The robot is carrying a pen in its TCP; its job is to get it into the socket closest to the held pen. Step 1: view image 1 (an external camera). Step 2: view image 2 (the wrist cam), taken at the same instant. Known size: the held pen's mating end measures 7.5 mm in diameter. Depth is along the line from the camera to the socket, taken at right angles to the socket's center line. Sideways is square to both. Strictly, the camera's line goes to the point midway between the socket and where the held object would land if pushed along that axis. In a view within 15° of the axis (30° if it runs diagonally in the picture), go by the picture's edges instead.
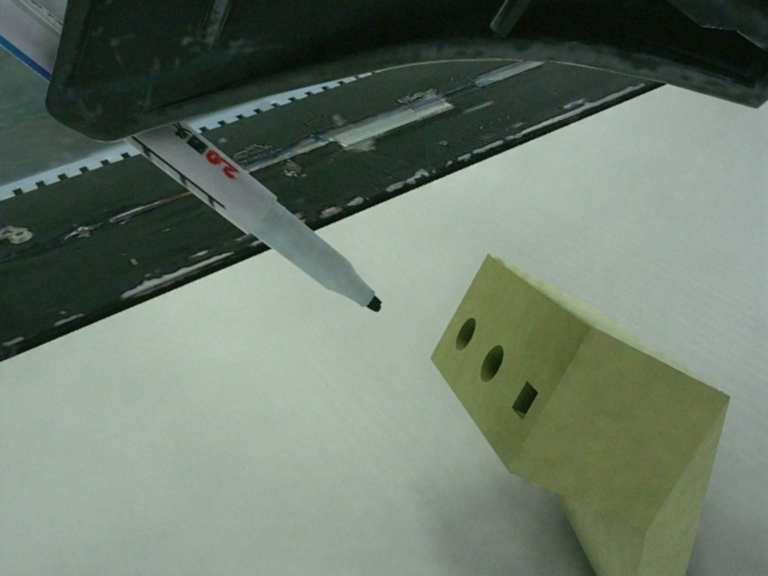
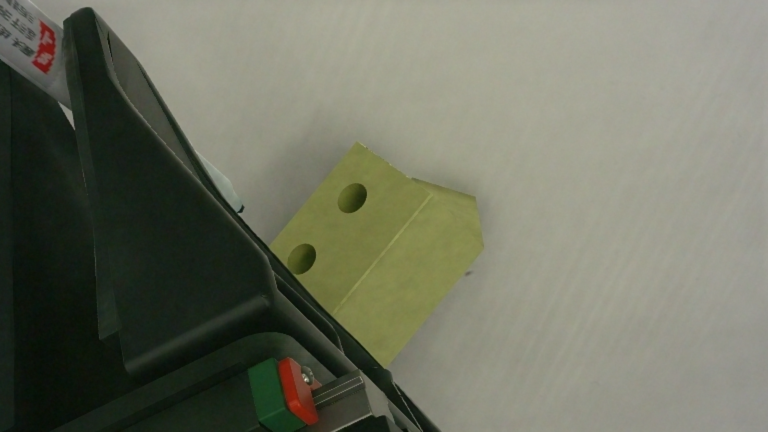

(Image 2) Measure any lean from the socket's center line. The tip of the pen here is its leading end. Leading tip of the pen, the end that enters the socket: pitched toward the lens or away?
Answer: Away

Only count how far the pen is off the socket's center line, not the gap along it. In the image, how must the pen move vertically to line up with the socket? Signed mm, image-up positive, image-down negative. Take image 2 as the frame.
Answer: -1 mm

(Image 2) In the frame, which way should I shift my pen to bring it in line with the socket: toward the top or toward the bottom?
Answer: bottom
